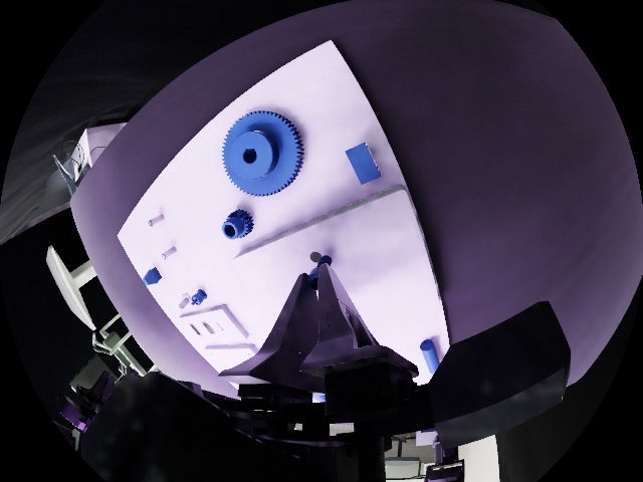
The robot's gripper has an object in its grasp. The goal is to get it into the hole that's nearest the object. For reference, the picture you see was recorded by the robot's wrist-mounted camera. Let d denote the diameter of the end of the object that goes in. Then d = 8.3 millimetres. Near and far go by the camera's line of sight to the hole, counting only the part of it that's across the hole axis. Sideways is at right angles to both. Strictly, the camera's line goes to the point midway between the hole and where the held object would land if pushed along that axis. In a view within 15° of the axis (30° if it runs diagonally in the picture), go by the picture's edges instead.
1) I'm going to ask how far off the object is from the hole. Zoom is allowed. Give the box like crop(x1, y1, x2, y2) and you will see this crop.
crop(280, 230, 390, 340)
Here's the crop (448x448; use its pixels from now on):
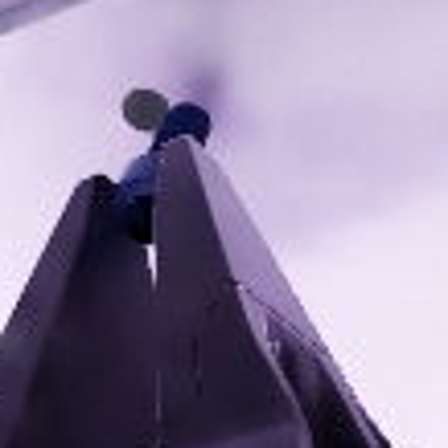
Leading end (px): (188, 122)
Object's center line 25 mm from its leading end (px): (154, 201)
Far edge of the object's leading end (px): (179, 140)
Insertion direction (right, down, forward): [0.23, -0.42, 0.88]
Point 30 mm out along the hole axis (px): (95, 205)
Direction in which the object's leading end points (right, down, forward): [0.23, -0.41, 0.89]
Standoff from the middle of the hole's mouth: 2.0 mm
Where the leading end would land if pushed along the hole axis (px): (190, 116)
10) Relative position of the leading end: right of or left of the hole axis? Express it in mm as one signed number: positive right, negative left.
7.6
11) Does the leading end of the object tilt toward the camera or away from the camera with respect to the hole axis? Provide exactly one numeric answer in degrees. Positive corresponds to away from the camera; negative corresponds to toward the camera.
1
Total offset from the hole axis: 8.2 mm
